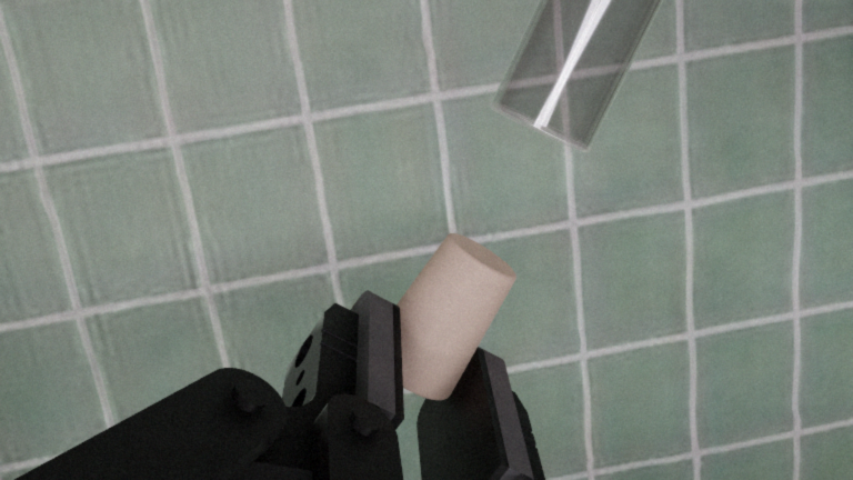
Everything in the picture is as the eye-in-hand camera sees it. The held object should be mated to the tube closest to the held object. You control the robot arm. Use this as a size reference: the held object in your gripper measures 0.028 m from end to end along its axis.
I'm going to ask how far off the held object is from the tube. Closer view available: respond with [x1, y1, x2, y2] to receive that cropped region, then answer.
[290, 0, 740, 450]
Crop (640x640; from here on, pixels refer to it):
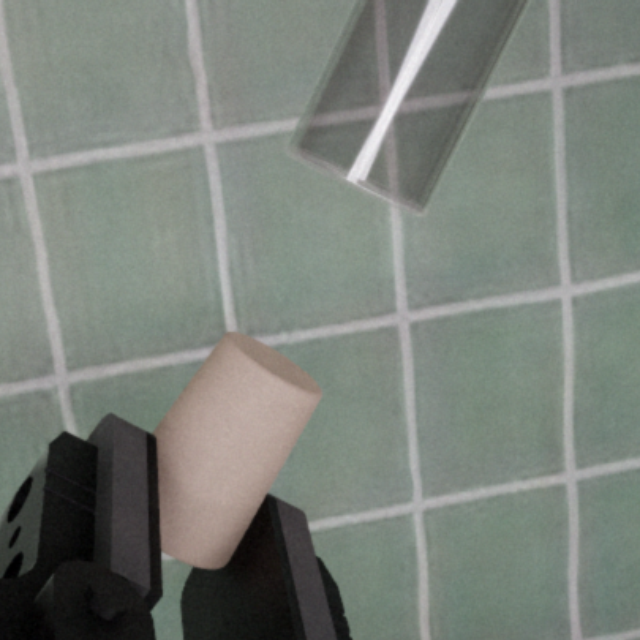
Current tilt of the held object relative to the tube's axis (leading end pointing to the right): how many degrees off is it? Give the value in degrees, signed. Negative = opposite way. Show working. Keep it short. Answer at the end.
Leading end at (275, 361)
20 mm back along its center line: (197, 482)
If it were straight, that would be at (212, 491)
The difference has a component of 17.9 px to the left
At about 7.34 px/mm, that's 17.9 / 7.34 = 2.4 mm
Its tail end leans asin(2.4 / 20) = 7° that way, so its leading end points to the right
=> 7
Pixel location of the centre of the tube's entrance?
(353, 185)
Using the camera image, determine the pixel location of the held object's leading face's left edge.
(226, 330)
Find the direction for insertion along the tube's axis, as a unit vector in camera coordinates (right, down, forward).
[0.41, -0.89, -0.20]
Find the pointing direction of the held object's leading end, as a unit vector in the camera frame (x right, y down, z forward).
[0.52, -0.83, -0.21]
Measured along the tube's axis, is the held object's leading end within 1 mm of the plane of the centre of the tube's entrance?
no
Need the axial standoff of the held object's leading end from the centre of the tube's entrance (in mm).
25.5 mm
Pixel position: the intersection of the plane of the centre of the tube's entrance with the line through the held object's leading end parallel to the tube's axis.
(359, 186)
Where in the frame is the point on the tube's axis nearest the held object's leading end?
(267, 364)
